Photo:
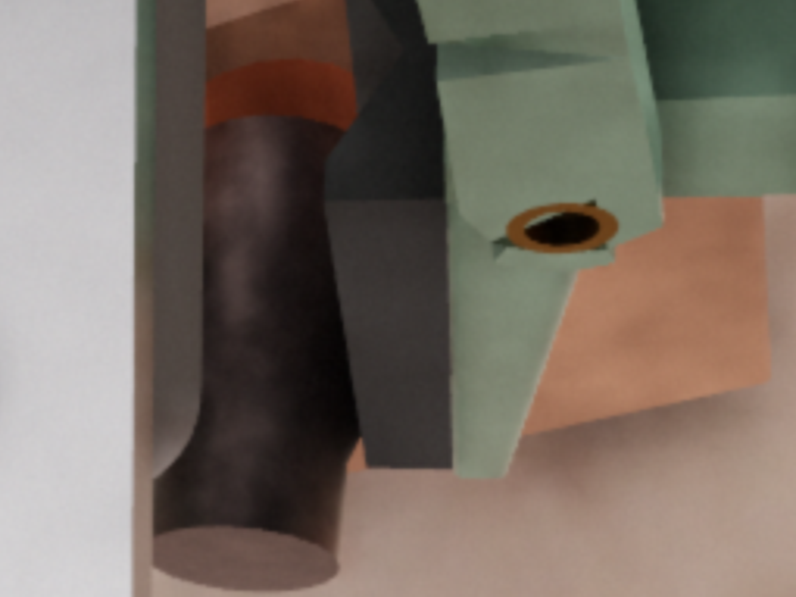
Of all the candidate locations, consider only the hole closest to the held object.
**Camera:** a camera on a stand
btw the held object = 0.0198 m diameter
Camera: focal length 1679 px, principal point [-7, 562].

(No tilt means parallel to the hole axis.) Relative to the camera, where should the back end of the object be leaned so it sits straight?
Toward the camera
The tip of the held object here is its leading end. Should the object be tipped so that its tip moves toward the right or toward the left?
Its tip should move toward the left.
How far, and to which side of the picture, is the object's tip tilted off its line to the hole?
10° to the right
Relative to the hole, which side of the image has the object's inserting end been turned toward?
Right
